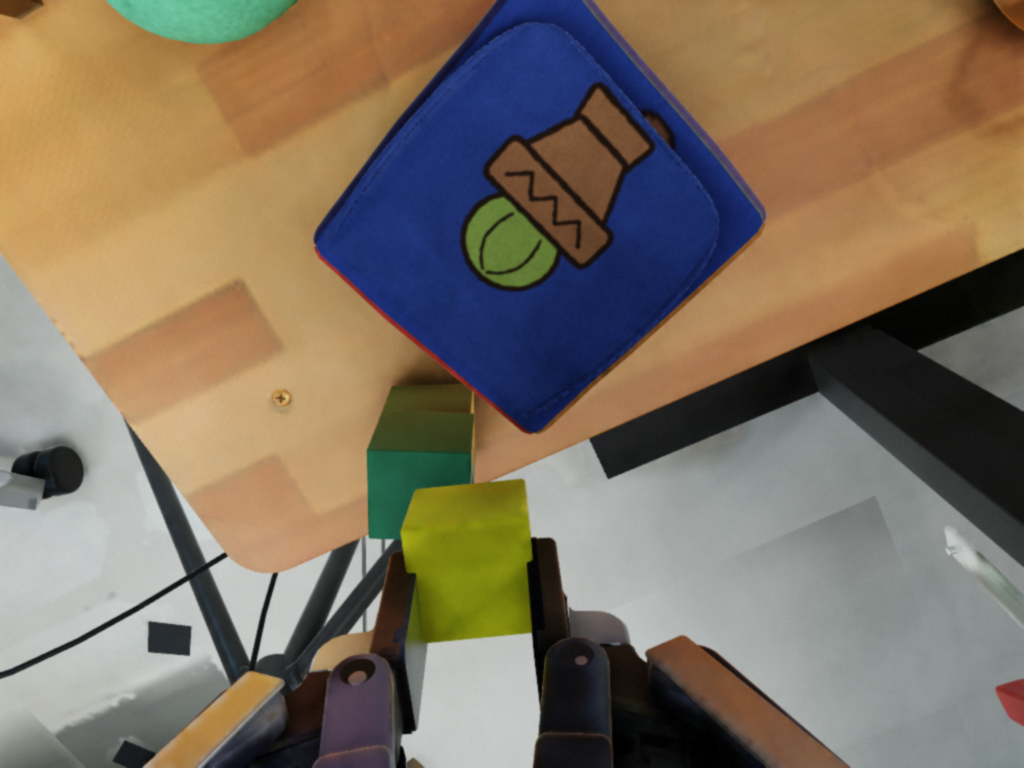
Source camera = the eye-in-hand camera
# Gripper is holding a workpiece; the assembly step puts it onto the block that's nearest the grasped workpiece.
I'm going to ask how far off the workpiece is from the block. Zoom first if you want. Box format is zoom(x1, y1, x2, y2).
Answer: zoom(270, 300, 680, 710)
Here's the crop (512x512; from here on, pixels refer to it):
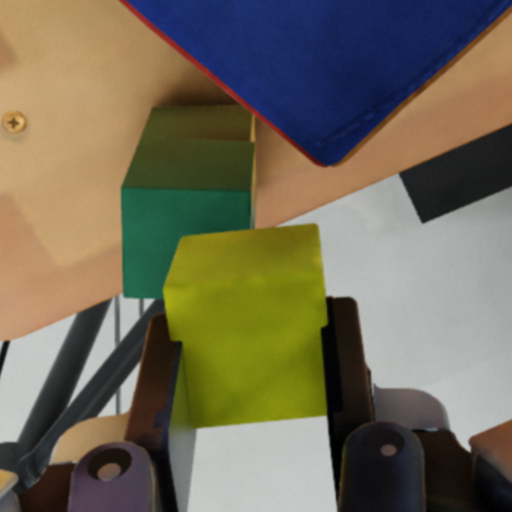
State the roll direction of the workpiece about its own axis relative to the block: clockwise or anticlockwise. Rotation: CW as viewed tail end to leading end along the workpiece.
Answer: Anticlockwise
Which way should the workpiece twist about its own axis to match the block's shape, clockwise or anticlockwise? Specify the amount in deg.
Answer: Clockwise, 8 degrees
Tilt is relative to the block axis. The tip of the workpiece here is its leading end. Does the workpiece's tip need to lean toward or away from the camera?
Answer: It needs to lean toward the camera.
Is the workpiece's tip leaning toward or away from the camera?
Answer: It's leaning away from the camera.
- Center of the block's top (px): (185, 246)
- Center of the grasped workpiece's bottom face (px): (257, 292)
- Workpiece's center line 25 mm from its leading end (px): (253, 348)
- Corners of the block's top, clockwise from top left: (119, 186), (252, 191), (247, 303), (122, 299)
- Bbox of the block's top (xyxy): [119, 186, 252, 303]
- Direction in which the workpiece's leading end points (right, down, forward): [-0.02, -0.21, 0.98]
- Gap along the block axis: 17.2 mm
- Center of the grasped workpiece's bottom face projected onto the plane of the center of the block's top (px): (259, 251)
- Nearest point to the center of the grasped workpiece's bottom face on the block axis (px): (177, 287)
